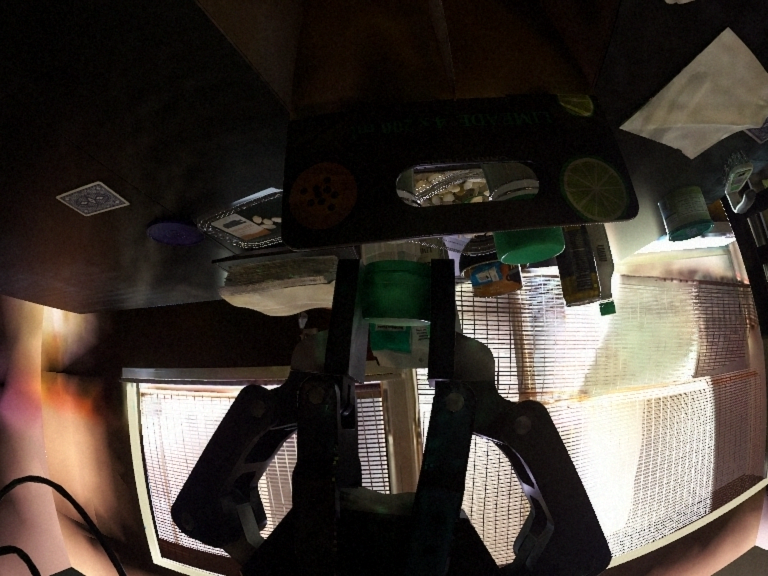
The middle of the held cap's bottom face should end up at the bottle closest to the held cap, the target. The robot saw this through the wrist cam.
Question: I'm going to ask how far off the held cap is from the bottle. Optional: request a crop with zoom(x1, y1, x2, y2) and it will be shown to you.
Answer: zoom(310, 200, 460, 350)
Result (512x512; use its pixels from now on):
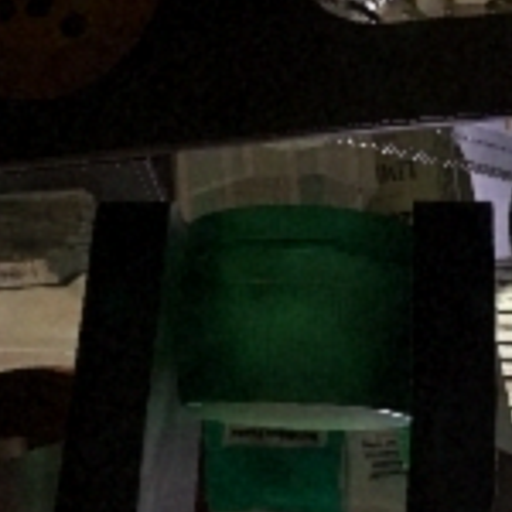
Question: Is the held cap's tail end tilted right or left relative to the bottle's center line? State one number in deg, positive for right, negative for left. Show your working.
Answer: Leading end at (306, 238)
10 mm back along its center line: (302, 335)
If it were straight, that would be at (315, 335)
The difference has a component of 13.1 px left
At about 10.07 px/mm, that's 13.1 / 10.07 = 1.3 mm
Its tail end leans asin(1.3 / 10) = 7° that way, so its leading end points right
=> -7
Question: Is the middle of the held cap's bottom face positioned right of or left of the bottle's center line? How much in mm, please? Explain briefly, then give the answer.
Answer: Leading end at (306, 238), bottle at (274, 203)
Gap along the axis ≈ 3.5 mm
Pushed straight on, it lands at (303, 206)
Its miss has a component of 28.4 px right
Scale that way ≈ 9.87 px/mm
Offset = 28.4 / 9.87 = 2.9 mm
=> right, 2.9 mm
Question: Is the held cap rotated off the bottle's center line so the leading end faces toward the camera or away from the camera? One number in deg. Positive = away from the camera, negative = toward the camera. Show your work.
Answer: If it were straight, the held cap would be seen about 74° from end-on
It's seen about 75° from end-on
Its tail end leans 75 - 74 = 1° away from the camera, so its leading end points toward the camera
=> -1
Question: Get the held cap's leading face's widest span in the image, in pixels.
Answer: 247 px
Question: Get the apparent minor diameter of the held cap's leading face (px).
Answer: 64 px
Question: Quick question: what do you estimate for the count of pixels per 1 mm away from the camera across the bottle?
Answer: 3.0
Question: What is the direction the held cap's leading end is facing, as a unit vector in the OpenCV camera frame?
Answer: [0.05, -0.98, 0.21]
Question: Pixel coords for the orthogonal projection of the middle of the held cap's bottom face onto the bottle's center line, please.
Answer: (277, 236)
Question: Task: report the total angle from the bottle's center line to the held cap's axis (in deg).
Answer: 7°
